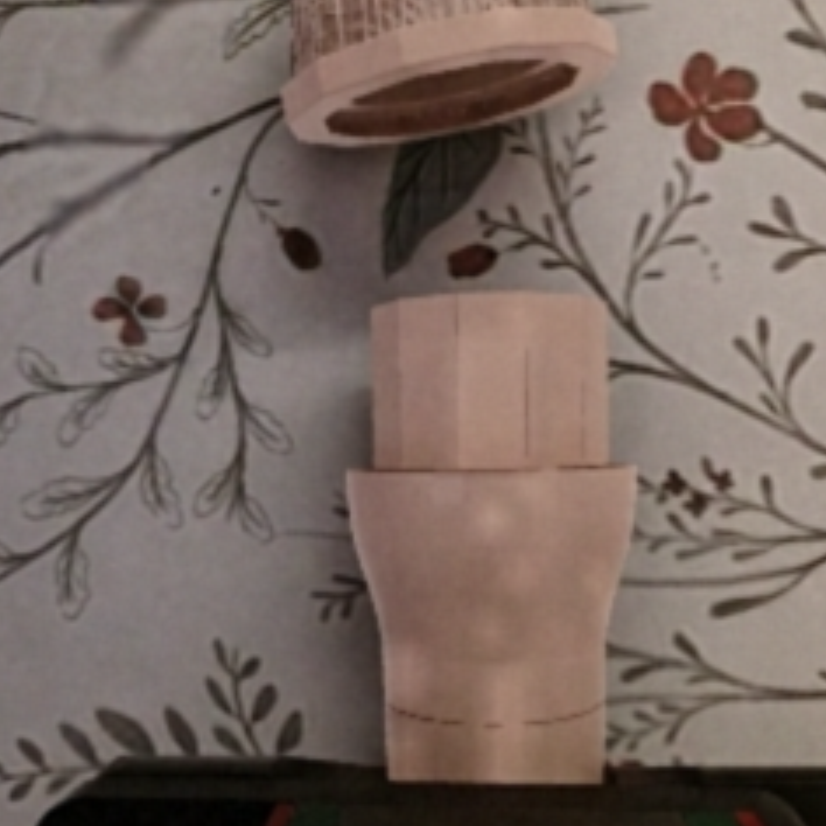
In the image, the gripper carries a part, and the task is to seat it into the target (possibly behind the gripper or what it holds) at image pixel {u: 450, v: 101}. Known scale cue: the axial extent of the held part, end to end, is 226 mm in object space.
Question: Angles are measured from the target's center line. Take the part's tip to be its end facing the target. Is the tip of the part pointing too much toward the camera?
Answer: No
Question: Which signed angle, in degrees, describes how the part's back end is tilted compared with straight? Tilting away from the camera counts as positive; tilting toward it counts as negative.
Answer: -6.8°
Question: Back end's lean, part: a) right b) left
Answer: b
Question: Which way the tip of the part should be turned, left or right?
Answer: It should be turned to the left.
